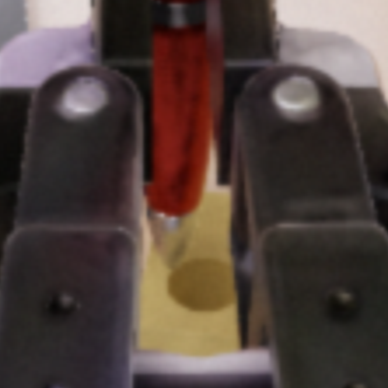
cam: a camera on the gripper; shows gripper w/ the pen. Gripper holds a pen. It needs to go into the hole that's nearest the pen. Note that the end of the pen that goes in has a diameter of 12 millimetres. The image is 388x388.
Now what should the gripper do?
Tilt the pen's tail end 2° away from the camera, pivoting on its leading end. Shift the pen 5.7 mm right and 2.7 mm towards the camera. Then push it straight in.

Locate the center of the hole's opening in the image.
(204, 284)

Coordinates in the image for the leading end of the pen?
(172, 262)

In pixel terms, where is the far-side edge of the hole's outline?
(204, 258)

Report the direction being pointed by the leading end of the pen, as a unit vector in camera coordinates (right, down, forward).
[-0.03, 0.83, 0.56]

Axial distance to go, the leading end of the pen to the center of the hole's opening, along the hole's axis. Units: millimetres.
2.5 mm

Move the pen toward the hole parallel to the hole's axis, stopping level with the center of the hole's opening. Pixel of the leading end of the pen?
(172, 273)
